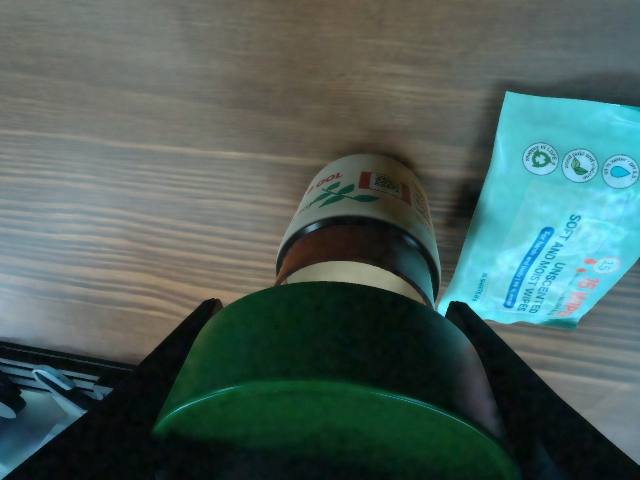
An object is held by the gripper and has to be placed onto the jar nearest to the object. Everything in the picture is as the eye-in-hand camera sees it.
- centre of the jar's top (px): [348, 322]
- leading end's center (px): [332, 394]
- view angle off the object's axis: 56.3 deg
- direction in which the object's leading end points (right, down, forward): [0.09, -0.52, 0.85]
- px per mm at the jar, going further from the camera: 1.9
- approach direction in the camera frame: [0.18, -0.57, 0.80]
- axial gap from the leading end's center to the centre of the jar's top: 37.1 mm
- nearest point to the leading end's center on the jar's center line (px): [332, 430]
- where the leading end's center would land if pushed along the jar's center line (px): [349, 286]
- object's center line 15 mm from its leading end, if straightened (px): [320, 465]
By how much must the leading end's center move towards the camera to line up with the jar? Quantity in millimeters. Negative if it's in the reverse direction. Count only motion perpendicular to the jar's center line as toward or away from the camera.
-17.5
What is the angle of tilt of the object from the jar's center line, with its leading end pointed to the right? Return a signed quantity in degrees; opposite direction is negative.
-5.3
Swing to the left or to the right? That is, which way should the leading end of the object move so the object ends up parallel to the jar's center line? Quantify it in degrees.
right, 5.3 deg
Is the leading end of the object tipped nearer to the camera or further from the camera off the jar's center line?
further
